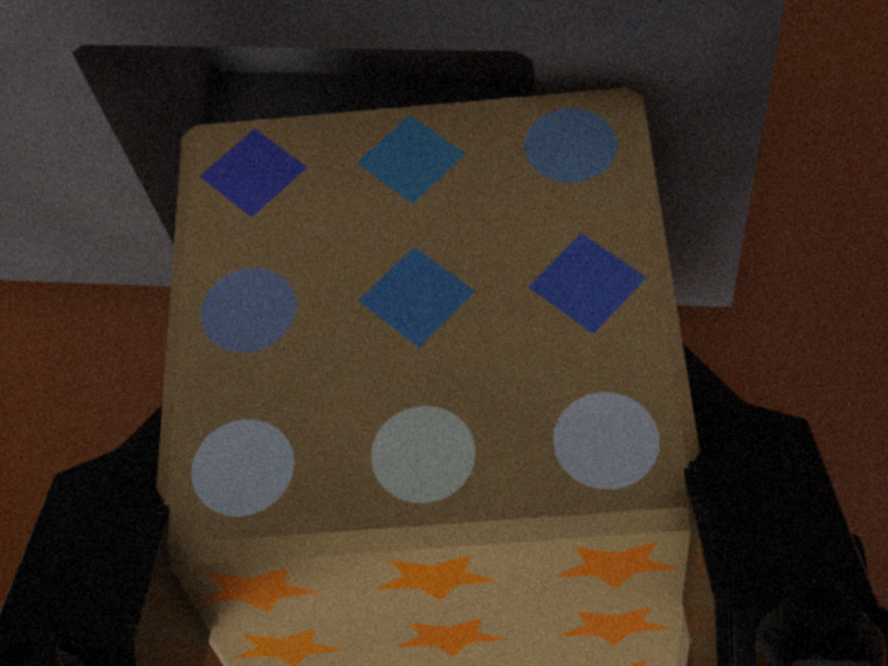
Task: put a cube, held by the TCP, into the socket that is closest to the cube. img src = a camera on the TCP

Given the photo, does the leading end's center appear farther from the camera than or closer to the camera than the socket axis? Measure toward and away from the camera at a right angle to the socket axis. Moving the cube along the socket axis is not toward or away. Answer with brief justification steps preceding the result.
Leading end at [429, 223], socket at [331, 166]
Gap along the axis ≈ 5.5 mm
Pushed straight in, it lands at [432, 186]
Its miss has a component of 8.5 px farther from the camera
Scale that way ≈ 3.73 px/mm
Offset = 8.5 / 3.73 = 2.3 mm
Answer: Farther
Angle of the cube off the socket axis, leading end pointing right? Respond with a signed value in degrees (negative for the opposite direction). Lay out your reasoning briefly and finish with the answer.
Leading end at [429, 223]
50 mm back along its center line: [447, 608]
If it were straight, that would be at [391, 620]
The difference has a component of 52.2 px right
At about 9.08 px/mm, that's 52.2 / 9.08 = 5.7 mm
Its back end leans asin(5.7 / 50) = 7° that way, so its leading end points left
Answer: -7
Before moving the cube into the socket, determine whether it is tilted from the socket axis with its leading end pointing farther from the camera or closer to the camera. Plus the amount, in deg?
7° farther
